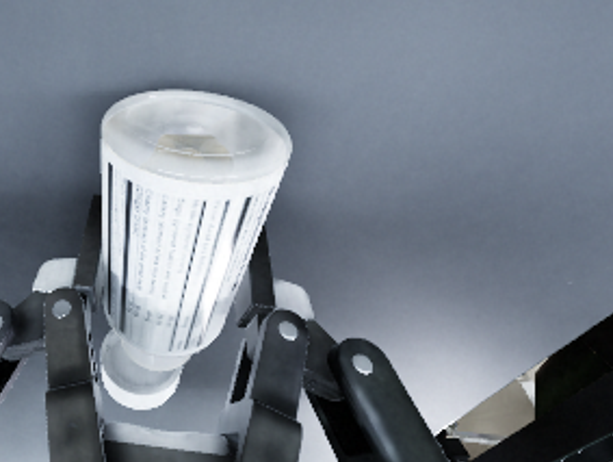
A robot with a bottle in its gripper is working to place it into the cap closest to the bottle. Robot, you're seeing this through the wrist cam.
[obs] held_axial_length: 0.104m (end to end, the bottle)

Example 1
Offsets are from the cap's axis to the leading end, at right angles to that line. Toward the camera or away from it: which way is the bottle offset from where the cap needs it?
Away
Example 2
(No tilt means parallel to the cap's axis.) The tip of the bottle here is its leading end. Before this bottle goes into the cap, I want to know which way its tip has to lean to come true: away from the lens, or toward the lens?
Toward the lens
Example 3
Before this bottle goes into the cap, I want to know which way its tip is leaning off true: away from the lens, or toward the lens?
Away from the lens
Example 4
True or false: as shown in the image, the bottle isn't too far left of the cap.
True
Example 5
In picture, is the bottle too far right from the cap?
Yes
